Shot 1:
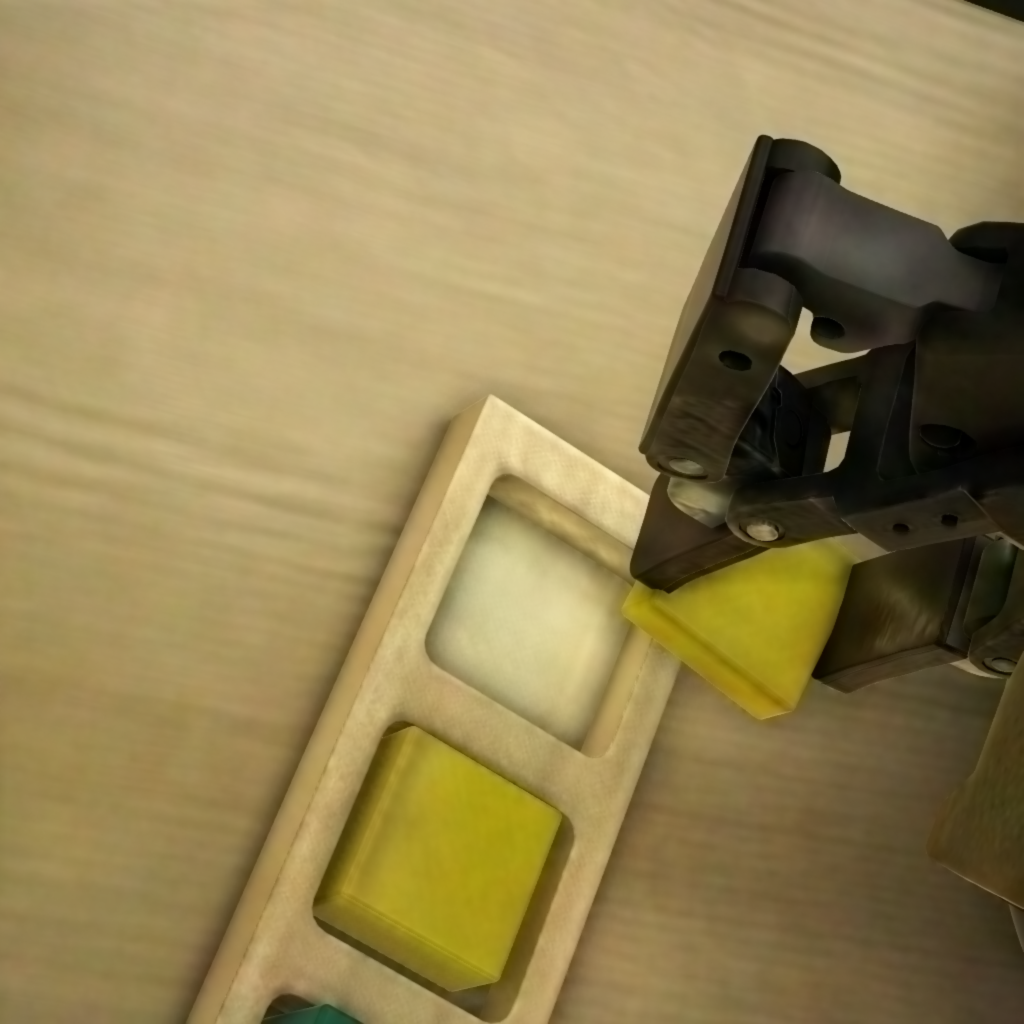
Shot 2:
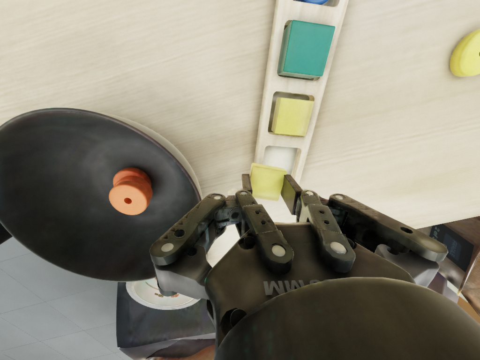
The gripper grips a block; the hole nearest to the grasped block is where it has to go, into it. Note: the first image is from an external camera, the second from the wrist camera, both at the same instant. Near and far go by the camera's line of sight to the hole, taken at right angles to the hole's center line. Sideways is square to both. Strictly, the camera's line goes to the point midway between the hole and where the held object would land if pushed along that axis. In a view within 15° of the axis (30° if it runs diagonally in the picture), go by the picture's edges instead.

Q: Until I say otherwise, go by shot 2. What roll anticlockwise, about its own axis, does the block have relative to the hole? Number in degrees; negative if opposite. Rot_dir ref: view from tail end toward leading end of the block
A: -6
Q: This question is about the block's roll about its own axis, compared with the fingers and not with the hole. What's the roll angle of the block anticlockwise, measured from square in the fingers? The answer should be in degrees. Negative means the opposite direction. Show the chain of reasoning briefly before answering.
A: Across its leading end, its midline runs from x=248, y=177 to x=279, y=182
Square in the fingers, that would run from x=247, y=180 to x=280, y=180
So it's rolled about 10° clockwise
Answer: -10
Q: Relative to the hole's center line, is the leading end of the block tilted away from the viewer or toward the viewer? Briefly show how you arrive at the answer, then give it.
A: If it were straight, the block would be seen about 28° from end-on
It's seen about 26° from end-on
Its tail end leans 28 - 26 = 2° toward the viewer, so its leading end points away from the viewer
Answer: away
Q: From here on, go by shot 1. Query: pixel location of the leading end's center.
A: x=726, y=593
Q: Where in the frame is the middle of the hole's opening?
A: x=551, y=614
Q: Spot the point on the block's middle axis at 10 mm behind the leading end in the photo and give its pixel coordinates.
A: x=759, y=582
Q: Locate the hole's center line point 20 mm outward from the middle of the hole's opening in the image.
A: x=610, y=588
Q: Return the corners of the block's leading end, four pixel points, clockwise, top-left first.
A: x=694, y=465, x=830, y=575, x=758, y=723, x=616, y=613
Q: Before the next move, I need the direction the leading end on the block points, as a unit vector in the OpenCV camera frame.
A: [-0.49, 0.22, 0.85]
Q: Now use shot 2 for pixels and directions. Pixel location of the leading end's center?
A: x=264, y=180
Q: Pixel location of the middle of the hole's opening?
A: x=280, y=164
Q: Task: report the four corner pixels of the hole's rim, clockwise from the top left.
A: x=265, y=145, x=302, y=148, x=293, y=181, x=259, y=179
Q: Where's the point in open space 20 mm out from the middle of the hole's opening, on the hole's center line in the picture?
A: x=285, y=171
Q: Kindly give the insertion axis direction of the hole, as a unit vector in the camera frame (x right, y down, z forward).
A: [-0.05, -0.43, 0.90]
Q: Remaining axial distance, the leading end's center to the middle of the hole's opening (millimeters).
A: 21.4 mm
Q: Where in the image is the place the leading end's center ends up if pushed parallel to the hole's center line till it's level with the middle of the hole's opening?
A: x=260, y=171
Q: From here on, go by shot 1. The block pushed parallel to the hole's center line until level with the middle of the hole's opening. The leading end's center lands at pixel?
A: x=660, y=620
